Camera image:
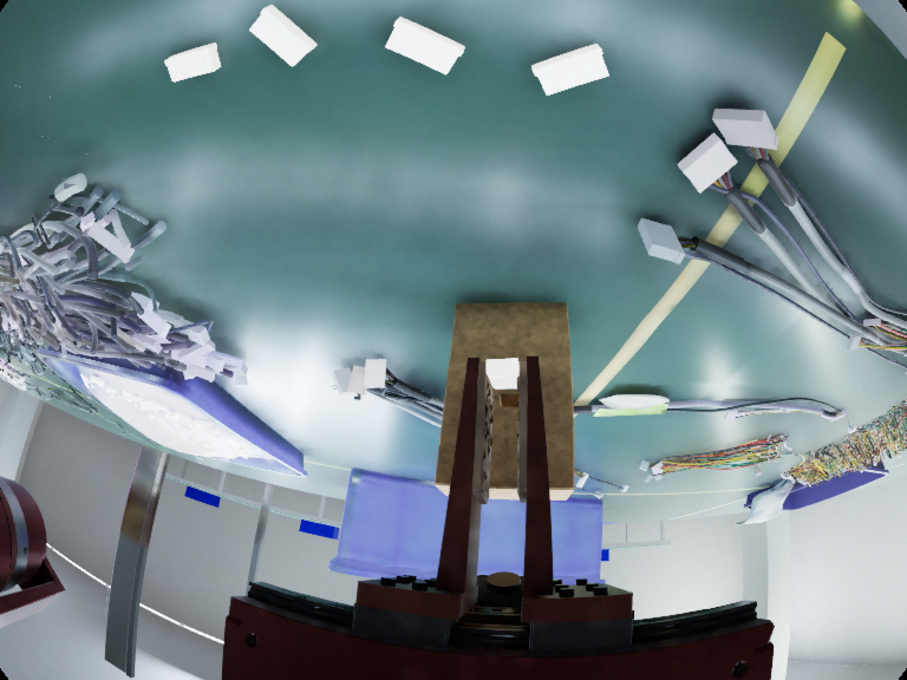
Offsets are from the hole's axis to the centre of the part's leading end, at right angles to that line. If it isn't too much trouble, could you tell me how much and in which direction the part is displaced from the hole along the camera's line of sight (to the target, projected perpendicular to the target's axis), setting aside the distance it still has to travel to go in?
6 mm toward the camera
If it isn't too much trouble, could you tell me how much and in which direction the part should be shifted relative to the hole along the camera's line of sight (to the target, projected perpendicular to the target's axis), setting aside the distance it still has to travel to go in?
6 mm away from the camera
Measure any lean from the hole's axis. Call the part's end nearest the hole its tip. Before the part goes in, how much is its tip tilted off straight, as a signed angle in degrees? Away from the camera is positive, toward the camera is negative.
+13°
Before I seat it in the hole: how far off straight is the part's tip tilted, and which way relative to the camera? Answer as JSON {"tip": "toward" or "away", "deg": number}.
{"tip": "away", "deg": 13}
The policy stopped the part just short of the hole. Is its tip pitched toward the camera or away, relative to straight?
Its tip is pitched away from the camera.
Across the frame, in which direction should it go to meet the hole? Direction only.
right
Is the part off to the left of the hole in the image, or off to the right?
It's off to the left.
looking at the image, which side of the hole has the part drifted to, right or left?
left
